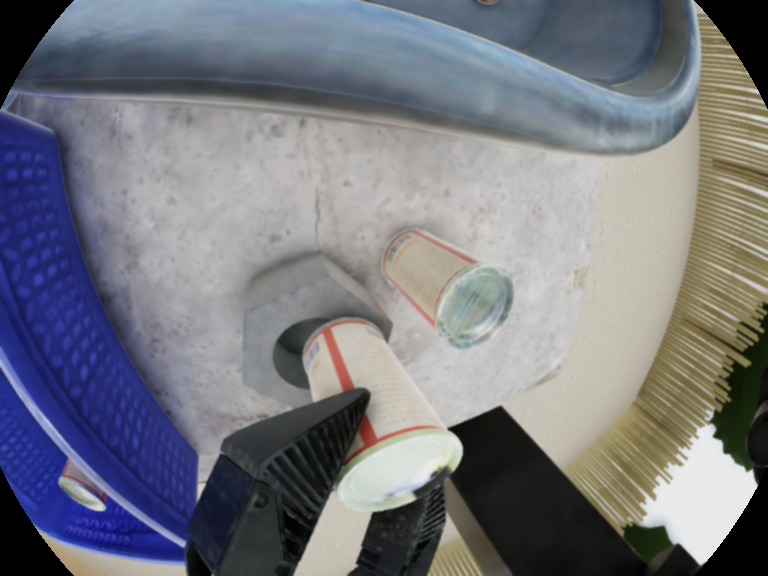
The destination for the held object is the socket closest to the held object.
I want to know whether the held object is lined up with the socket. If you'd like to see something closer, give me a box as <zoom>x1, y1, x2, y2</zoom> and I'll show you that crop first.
<zoom>160, 190, 470, 500</zoom>
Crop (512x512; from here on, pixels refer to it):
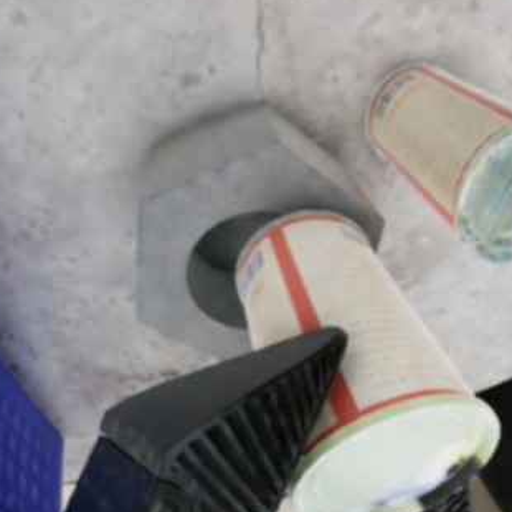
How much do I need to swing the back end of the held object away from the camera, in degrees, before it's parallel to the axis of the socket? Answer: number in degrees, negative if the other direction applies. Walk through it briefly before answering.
Leading end at [305, 272]
50 mm back along its center line: [348, 368]
If it were straight, that would be at [346, 372]
The difference has a component of 2.2 px towards the camera
At about 2.26 px/mm, that's 2.2 / 2.26 = 1.0 mm
Its back end leans asin(1.0 / 50) = 1° that way, so its leading end points away from the camera
=> 1
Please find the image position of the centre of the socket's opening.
[258, 275]
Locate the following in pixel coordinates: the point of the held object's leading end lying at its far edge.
[320, 322]
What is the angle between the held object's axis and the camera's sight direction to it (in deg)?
36°
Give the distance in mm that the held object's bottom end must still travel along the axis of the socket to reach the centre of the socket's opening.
4.3 mm
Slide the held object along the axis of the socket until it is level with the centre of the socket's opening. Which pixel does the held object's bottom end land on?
[303, 265]
